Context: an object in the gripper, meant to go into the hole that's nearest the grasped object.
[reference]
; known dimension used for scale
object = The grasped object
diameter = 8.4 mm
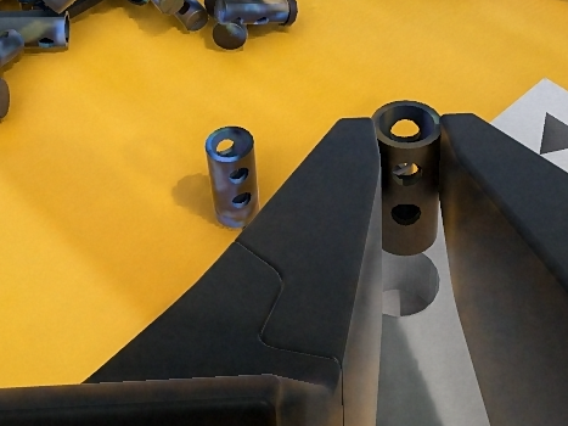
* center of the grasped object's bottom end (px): [403, 232]
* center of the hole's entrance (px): [399, 279]
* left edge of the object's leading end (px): [370, 230]
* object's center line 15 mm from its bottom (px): [406, 143]
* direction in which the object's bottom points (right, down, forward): [0.01, 0.84, 0.54]
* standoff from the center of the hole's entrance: 15.0 mm
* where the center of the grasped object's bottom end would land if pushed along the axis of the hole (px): [402, 300]
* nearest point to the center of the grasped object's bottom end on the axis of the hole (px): [400, 211]
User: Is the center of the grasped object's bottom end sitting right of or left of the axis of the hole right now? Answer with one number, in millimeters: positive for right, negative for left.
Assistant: 0.5
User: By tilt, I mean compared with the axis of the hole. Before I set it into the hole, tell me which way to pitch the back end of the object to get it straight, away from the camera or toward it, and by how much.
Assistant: Toward the camera by 6°
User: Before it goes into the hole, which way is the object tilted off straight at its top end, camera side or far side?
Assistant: Far side
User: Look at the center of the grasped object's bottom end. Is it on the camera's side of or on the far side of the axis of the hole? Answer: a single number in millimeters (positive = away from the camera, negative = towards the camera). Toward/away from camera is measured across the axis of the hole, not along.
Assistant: -3.2
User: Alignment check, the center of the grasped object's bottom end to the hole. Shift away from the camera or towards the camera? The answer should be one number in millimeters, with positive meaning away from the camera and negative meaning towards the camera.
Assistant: 3.2
